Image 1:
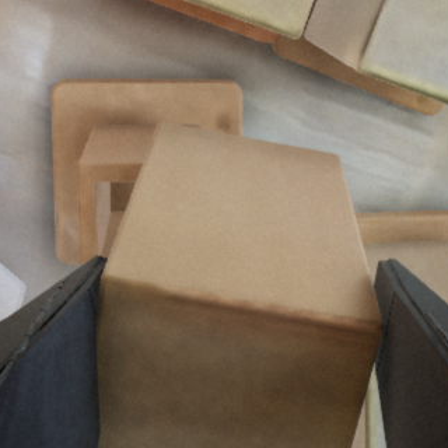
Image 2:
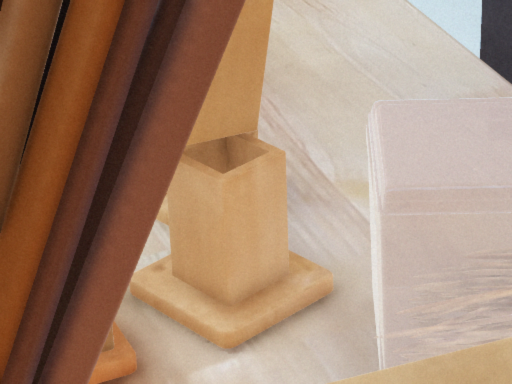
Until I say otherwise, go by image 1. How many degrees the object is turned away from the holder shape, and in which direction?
9° clockwise

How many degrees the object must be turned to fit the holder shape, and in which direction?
9° counterclockwise

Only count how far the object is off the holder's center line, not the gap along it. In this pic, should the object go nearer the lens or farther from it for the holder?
Farther

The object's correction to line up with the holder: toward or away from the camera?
Away

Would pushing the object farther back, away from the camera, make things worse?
No

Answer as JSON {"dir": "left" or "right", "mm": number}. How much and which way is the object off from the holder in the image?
{"dir": "right", "mm": 21.3}

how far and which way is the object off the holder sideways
21.3 mm right

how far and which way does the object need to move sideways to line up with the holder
21.3 mm left

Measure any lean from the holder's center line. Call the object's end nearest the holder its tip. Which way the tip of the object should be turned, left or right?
It should be turned to the left.

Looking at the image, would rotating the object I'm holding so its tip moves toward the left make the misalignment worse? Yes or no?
No

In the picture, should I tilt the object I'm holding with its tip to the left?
Yes

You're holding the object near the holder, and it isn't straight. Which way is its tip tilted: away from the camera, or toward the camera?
toward

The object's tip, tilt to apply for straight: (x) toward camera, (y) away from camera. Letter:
y
